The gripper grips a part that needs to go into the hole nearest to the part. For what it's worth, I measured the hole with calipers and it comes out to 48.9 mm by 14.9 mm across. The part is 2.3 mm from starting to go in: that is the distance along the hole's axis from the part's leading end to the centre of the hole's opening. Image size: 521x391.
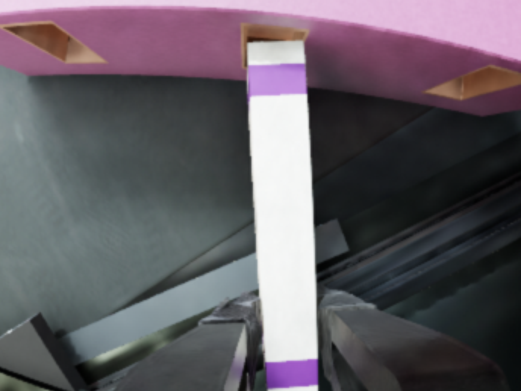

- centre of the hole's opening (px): (269, 52)
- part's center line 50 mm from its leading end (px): (279, 228)

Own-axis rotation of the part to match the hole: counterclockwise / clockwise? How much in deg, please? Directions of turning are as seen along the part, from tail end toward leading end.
0°
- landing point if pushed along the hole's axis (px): (271, 54)
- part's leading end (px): (270, 61)
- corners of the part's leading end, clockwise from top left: (246, 42), (303, 40), (287, 76), (246, 78)
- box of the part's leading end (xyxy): [246, 40, 303, 78]
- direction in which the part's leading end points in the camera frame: [-0.06, -0.97, -0.23]
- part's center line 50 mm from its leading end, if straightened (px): (255, 228)
